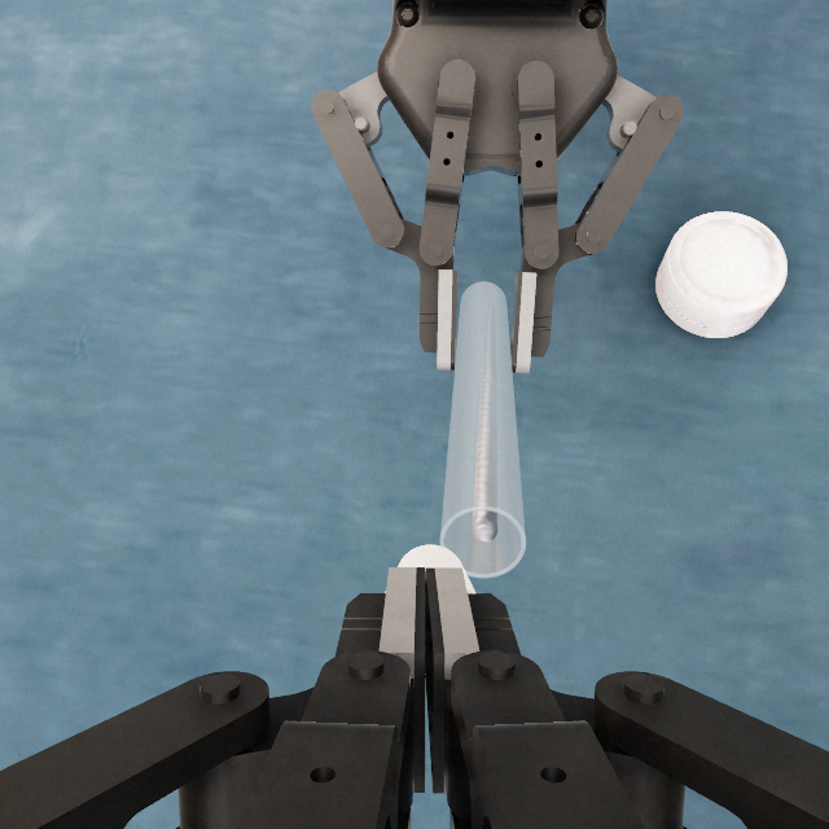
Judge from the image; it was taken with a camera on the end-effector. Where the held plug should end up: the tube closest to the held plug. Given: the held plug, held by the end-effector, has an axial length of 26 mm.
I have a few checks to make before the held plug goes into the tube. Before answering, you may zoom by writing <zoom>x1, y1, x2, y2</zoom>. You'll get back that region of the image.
<zoom>310, 400, 560, 650</zoom>
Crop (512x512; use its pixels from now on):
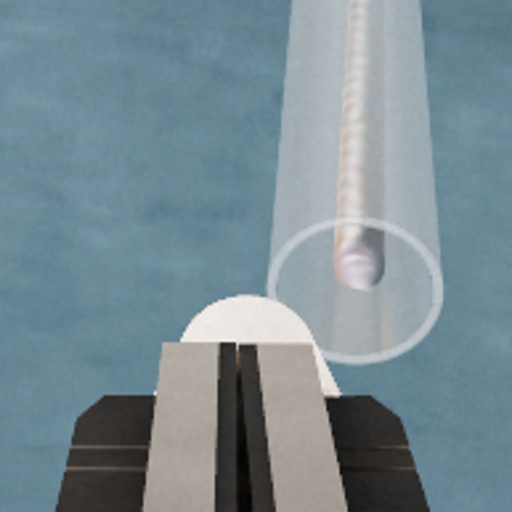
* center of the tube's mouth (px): [354, 294]
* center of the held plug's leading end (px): [247, 361]
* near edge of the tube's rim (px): [358, 227]
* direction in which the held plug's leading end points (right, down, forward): [0.02, -0.16, 0.99]
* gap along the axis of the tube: 20.4 mm
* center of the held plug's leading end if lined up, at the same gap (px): [355, 399]
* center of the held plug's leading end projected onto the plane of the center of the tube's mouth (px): [256, 258]
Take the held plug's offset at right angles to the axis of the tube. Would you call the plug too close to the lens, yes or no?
Yes
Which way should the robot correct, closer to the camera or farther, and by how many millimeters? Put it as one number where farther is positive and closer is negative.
+4.3 mm
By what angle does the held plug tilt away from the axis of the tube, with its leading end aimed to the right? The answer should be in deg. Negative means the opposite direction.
-2.7
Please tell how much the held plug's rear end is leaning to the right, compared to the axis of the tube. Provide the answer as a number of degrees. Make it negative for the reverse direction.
2.7
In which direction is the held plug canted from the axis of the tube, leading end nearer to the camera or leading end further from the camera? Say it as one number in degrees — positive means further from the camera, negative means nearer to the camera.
15.6
